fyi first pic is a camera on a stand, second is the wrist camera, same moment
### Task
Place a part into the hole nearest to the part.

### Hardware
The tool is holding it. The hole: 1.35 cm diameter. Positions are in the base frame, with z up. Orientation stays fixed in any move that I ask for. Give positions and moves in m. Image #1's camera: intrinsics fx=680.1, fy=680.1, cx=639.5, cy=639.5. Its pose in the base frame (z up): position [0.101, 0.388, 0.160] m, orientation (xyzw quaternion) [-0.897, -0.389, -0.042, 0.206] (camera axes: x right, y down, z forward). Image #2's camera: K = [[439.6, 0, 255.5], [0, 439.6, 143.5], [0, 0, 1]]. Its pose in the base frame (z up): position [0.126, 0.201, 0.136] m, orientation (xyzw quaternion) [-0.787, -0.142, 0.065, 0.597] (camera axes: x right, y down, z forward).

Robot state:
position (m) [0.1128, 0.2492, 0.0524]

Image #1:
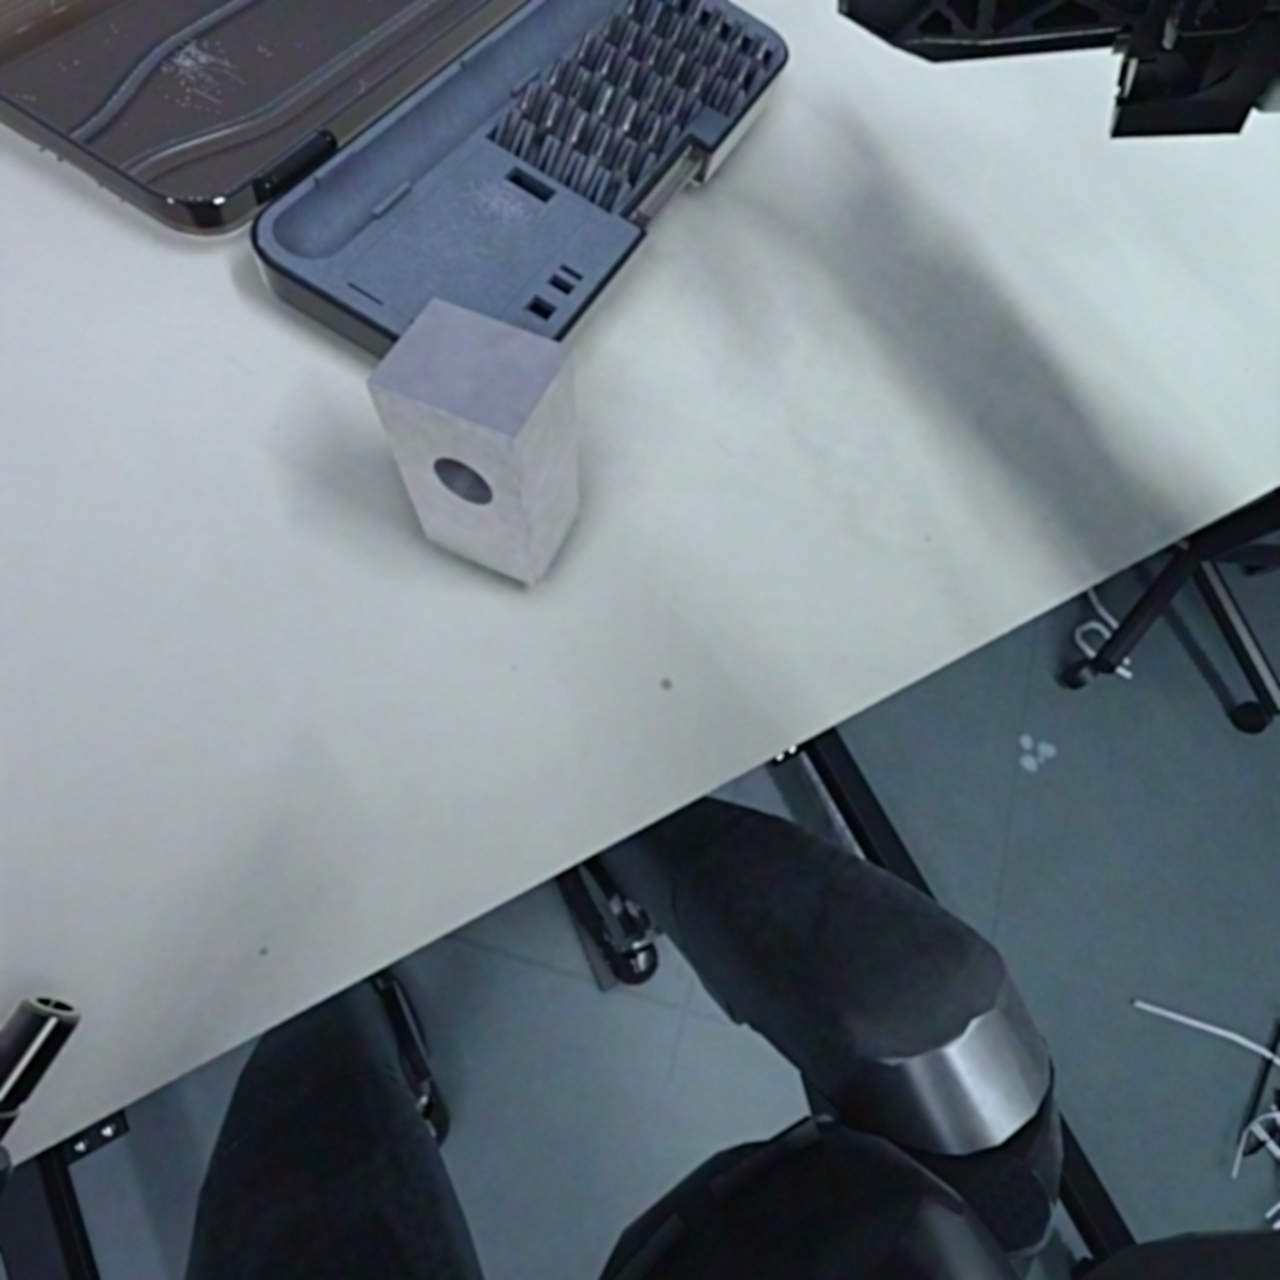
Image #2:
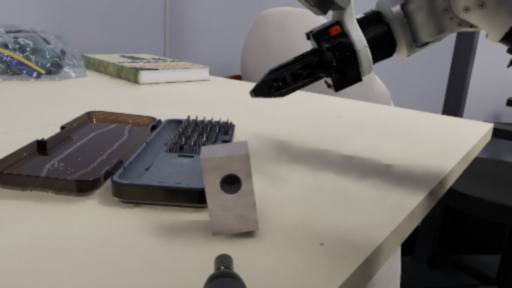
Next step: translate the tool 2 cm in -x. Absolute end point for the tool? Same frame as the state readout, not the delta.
[0.0928, 0.2492, 0.0524]
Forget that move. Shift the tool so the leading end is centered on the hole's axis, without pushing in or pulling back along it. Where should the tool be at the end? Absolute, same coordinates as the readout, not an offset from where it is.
[0.1165, 0.2506, 0.0443]
